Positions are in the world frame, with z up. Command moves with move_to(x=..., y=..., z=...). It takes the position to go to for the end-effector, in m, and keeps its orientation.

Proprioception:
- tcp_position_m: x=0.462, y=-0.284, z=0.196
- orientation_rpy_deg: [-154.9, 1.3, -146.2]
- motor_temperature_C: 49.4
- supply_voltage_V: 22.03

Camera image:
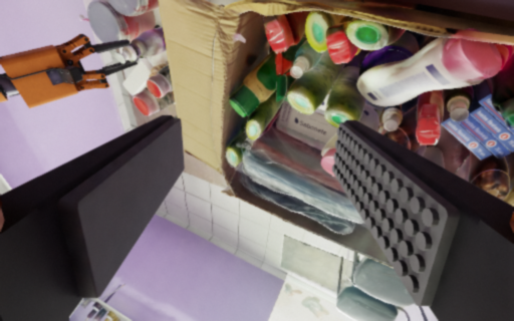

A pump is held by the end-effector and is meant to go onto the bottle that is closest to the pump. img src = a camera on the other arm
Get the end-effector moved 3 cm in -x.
move_to(x=0.432, y=-0.284, z=0.196)

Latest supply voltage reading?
22.03 V
